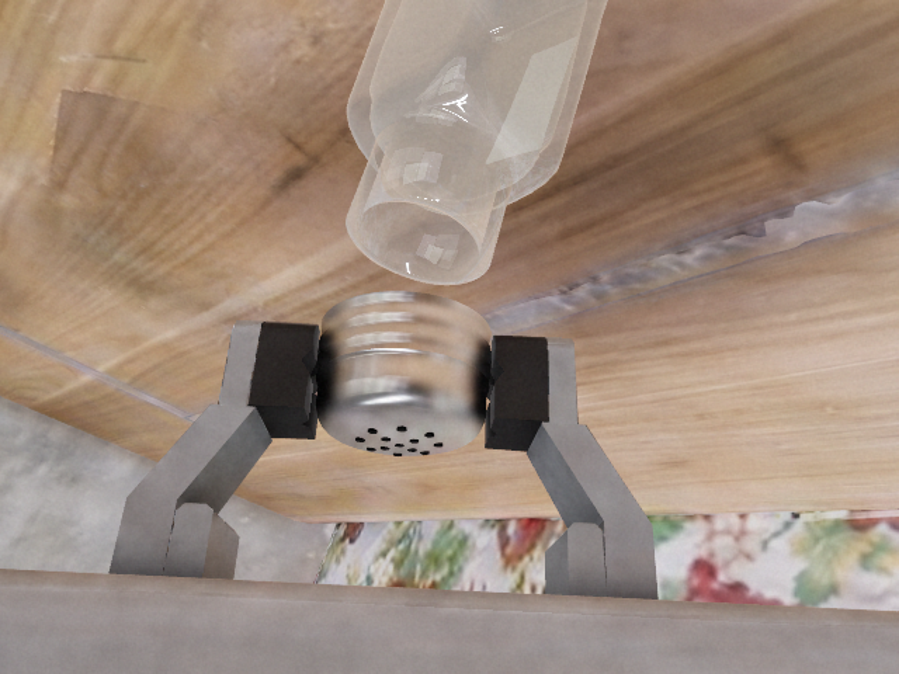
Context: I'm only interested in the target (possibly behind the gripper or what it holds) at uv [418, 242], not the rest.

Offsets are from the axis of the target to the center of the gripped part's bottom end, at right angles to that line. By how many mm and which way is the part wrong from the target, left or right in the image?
3.2 mm right

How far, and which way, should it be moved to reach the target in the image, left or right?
3.2 mm left

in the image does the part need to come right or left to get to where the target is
left

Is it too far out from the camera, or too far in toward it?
Too far out from the camera, 3.3 mm.

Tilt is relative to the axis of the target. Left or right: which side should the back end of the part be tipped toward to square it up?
Left
